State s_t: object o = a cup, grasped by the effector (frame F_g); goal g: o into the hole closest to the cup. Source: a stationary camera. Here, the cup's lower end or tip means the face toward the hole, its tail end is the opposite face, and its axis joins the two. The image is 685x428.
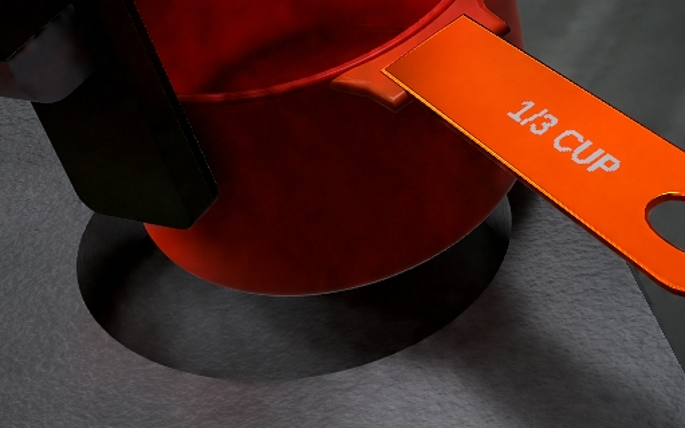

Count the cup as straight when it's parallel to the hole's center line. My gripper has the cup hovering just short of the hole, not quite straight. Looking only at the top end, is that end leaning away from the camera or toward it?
Toward the camera.
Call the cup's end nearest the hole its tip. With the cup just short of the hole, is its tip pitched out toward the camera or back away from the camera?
Back away from the camera
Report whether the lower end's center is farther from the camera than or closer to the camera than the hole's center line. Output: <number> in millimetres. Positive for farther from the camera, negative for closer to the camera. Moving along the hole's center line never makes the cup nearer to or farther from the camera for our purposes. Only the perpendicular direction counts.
+11.3
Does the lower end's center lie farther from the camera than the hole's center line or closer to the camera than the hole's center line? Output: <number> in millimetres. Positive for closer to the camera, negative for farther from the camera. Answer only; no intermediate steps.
-11.3
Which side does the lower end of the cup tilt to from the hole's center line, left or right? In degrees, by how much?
Right, 7°
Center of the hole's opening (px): (293, 235)
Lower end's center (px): (337, 159)
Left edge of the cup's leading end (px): (144, 208)
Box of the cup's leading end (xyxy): [145, 32, 534, 301]
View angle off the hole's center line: 53°
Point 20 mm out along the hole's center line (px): (275, 123)
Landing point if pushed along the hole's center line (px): (340, 182)
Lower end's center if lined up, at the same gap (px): (289, 212)
